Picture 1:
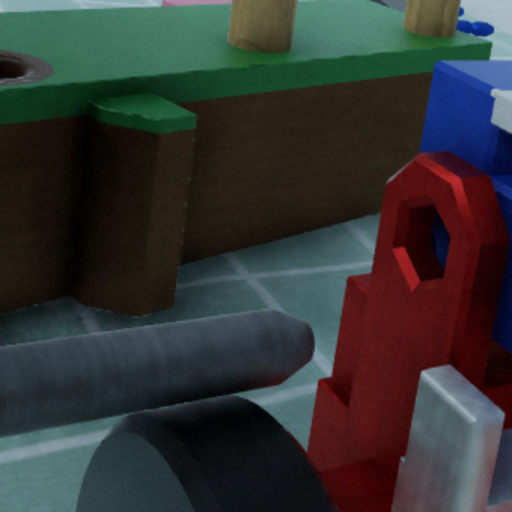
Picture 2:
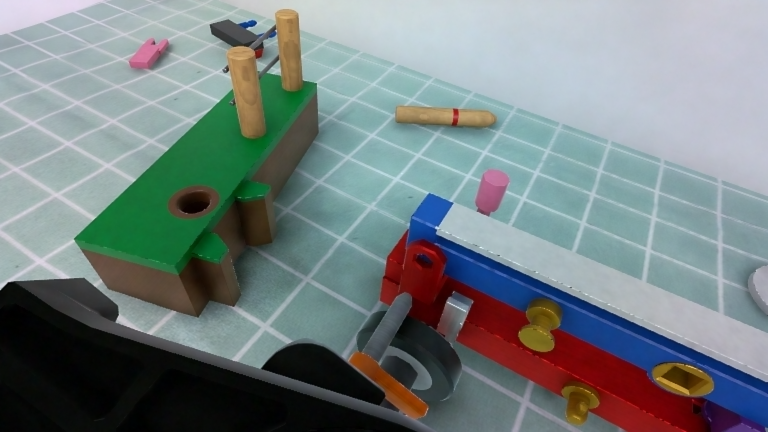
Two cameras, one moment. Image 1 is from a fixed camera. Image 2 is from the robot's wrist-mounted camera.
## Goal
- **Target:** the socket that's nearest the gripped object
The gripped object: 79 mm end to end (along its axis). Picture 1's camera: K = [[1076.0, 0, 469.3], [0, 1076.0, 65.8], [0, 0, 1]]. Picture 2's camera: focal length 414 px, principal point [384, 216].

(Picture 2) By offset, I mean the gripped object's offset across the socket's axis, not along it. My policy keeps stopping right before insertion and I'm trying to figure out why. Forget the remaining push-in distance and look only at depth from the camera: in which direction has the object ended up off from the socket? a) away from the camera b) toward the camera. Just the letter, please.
a
